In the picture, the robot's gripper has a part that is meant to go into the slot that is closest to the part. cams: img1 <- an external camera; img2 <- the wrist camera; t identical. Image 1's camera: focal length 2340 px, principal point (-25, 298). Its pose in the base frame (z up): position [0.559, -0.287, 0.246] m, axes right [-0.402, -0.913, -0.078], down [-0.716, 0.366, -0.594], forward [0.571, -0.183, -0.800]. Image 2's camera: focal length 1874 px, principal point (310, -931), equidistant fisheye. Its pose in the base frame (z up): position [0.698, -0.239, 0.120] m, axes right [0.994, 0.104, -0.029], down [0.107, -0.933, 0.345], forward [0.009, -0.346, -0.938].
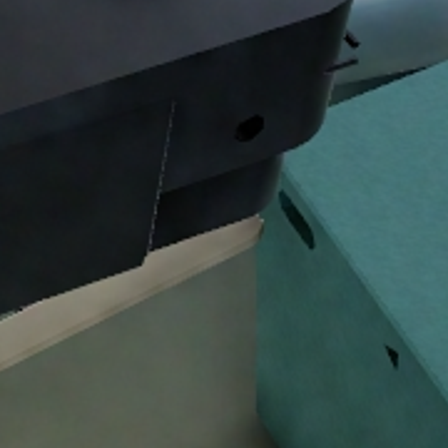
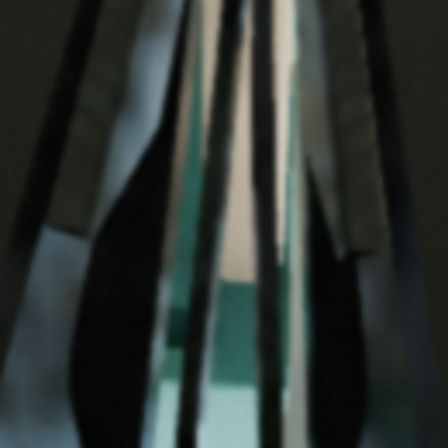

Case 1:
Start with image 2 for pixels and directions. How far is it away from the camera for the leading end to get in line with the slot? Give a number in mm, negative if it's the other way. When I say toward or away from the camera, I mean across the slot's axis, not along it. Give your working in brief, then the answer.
Image 2: leading end at (242, 278), slot at (170, 327)
Image 1: leading end at (260, 217), slot at (296, 219)
Let g be the gap along the axis, d the offset away from image 2's camera, and s the offset to the right in image 2
s ≈ 4.9 mm
In image 2 it looks 4.6 mm out along the axis: 0.52 g + 0.86 d - 0.03 s = 4.6
In image 1 it looks 3.7 mm out along the axis: 0.95 g + 0.27 d + 0.17 s = 3.7
Solving: g = 1.7 mm, d = 4.5 mm
=> -4.5
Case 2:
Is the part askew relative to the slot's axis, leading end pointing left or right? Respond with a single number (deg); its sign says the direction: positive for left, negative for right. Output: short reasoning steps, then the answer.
Leading end at (242, 278)
20 mm back along its center line: (245, 125)
If it were straight, that would be at (265, 132)
The difference has a component of 20.4 px left
At about 14.34 px/mm, that's 20.4 / 14.34 = 1.4 mm
Its rear end leans asin(1.4 / 20) = 4° that way, so its leading end points right
=> -4
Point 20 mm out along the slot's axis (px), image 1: (134, 285)
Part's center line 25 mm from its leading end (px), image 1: (68, 312)
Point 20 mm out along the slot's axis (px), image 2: (186, 186)
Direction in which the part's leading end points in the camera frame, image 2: [-0.03, 0.95, 0.32]
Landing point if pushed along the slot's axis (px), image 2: (240, 289)
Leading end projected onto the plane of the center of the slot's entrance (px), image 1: (273, 212)
